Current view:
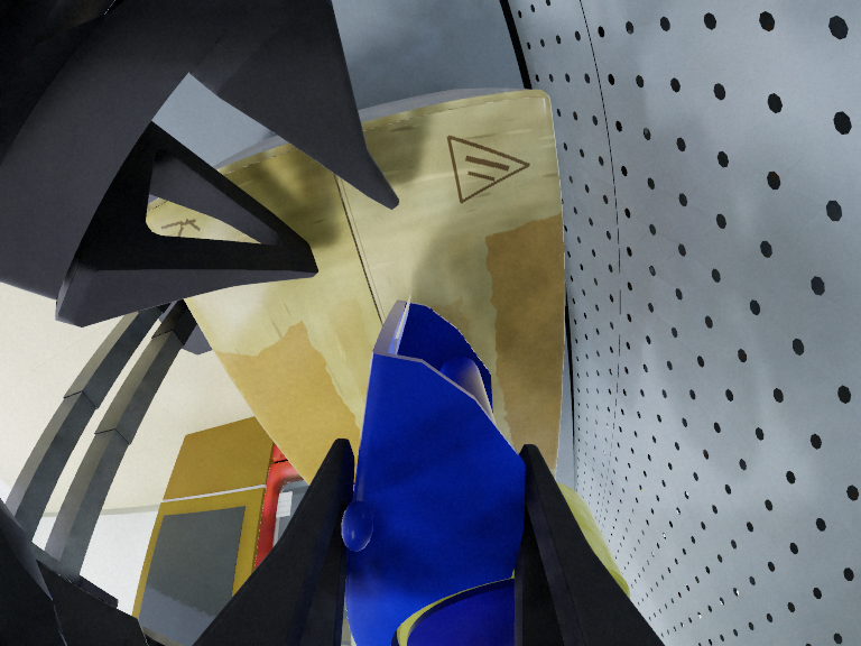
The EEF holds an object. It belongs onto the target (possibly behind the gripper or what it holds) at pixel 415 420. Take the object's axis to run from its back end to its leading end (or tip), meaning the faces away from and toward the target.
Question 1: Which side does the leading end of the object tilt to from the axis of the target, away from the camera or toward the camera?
Away

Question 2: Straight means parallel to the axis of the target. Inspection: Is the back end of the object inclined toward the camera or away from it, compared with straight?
The back end is inclined 21° toward the camera.

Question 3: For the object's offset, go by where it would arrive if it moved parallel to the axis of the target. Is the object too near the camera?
No

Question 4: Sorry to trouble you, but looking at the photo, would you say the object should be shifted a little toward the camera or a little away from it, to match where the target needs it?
toward

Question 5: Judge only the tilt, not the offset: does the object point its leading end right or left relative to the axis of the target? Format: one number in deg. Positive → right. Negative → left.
6

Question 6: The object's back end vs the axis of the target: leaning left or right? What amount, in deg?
Left, 6°

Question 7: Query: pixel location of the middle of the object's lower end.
[424, 487]

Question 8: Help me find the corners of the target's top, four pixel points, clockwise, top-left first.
[140, 213], [553, 97], [553, 503], [357, 544]

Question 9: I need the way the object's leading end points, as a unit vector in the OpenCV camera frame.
[0.00, -0.24, 0.97]

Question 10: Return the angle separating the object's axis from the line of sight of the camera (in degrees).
38°

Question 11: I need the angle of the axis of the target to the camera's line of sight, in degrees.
48°

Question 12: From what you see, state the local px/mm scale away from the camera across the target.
1.4

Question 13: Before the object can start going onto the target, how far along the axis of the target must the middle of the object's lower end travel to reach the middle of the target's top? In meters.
0.0367 m

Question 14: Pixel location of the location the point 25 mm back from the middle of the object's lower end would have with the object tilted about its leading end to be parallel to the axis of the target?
[431, 541]

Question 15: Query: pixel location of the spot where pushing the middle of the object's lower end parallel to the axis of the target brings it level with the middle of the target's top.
[415, 422]
